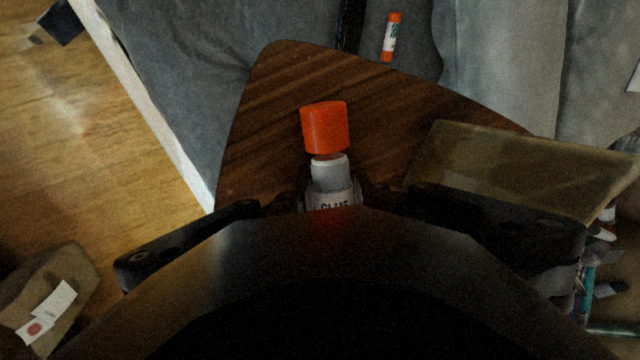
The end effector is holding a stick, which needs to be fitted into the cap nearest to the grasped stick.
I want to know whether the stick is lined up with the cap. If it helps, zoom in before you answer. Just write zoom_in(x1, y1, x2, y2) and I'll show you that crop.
zoom_in(270, 120, 390, 240)
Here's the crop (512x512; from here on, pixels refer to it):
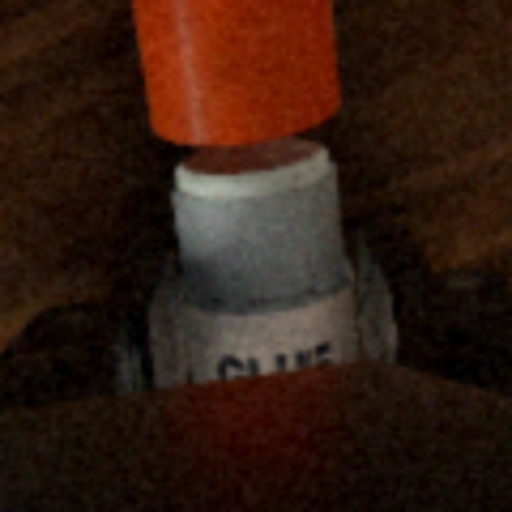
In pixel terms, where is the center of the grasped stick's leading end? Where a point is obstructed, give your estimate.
(250, 154)
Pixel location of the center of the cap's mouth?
(246, 113)
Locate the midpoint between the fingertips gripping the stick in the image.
(267, 295)
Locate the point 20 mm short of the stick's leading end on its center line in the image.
(265, 281)
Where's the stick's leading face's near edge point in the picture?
(252, 173)
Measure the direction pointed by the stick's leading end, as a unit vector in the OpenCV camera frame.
[-0.13, -0.94, -0.32]
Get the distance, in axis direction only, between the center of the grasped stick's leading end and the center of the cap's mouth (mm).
6
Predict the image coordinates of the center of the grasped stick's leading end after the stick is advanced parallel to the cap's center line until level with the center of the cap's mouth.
(244, 113)
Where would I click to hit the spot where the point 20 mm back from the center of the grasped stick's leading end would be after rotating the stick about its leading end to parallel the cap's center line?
(266, 276)
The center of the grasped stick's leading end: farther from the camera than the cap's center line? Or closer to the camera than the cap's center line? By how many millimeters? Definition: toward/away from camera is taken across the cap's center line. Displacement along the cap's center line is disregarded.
0 mm
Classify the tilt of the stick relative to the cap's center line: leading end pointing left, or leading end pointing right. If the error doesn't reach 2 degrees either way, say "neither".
neither
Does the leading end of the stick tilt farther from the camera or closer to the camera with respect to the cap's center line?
Farther
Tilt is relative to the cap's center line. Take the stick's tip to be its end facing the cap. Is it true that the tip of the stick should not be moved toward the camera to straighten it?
No
